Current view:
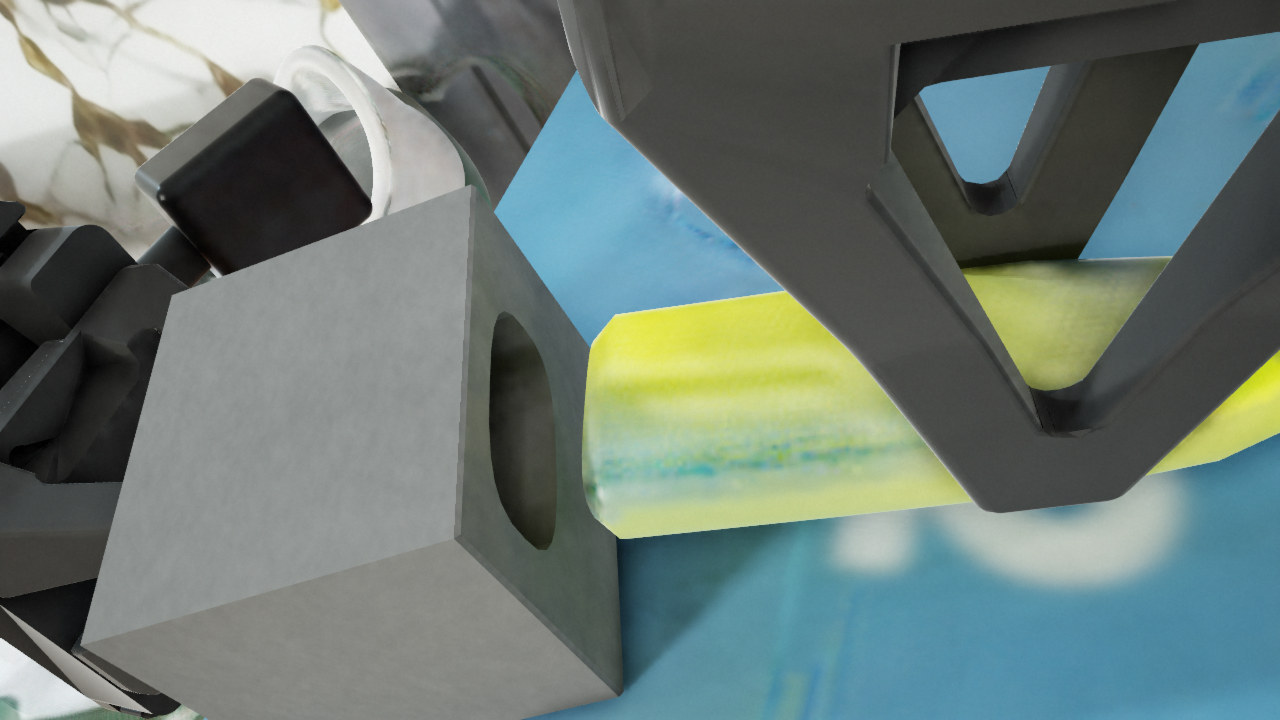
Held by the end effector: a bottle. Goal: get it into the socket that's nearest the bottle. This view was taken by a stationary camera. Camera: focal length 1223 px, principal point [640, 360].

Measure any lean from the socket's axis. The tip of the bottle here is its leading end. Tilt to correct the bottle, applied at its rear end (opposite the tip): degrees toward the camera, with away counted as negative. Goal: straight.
4°
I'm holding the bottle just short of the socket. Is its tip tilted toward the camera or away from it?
Toward the camera.
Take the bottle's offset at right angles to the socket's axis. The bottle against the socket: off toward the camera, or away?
toward the camera
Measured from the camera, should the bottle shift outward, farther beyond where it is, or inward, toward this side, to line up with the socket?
Outward
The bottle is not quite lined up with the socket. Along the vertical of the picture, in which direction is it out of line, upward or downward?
Downward
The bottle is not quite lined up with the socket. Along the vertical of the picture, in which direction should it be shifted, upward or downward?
Upward
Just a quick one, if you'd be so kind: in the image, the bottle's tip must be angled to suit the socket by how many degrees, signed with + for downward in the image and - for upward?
+10°
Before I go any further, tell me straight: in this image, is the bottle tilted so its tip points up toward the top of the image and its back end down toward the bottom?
Yes
